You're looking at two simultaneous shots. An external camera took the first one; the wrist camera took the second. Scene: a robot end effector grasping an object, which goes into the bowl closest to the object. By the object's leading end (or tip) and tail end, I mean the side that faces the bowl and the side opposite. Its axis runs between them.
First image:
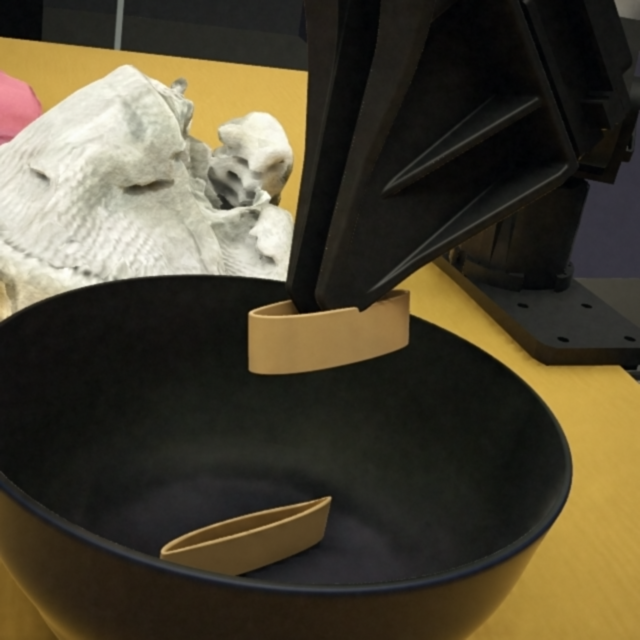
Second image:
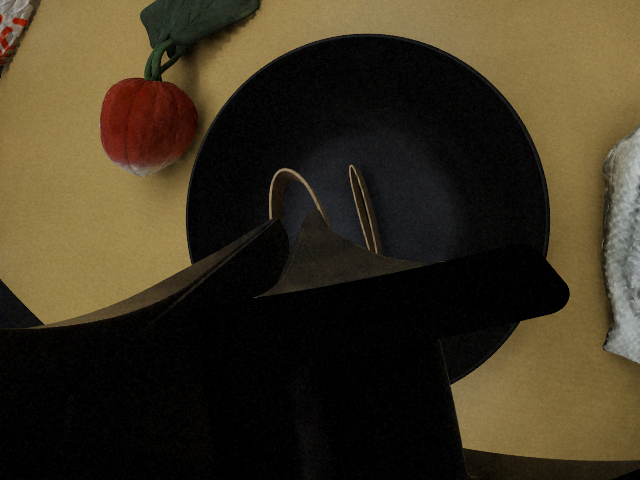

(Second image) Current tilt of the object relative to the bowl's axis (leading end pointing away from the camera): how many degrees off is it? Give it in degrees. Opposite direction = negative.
12

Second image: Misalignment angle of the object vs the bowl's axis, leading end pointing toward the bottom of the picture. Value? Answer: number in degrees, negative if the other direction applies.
3

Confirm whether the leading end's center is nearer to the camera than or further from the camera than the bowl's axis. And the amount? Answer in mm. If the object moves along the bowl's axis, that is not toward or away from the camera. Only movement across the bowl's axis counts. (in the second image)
9.2 mm further

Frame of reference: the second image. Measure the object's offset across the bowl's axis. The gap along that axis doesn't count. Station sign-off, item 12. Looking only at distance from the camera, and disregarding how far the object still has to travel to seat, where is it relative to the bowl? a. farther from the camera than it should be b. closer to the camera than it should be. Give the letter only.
a
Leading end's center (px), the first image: (330, 357)
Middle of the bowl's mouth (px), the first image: (273, 392)
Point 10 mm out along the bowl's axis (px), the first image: (278, 361)
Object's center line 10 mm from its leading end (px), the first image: (330, 322)
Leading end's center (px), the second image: (309, 244)
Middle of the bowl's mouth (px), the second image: (342, 215)
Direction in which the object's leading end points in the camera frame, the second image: [0.13, 0.02, 0.99]
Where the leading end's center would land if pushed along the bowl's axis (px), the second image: (322, 242)
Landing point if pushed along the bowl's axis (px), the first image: (321, 405)

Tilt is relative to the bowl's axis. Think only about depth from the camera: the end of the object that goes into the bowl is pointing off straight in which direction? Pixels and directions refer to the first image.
Toward the camera

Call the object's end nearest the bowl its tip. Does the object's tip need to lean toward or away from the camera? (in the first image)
It needs to lean away from the camera.
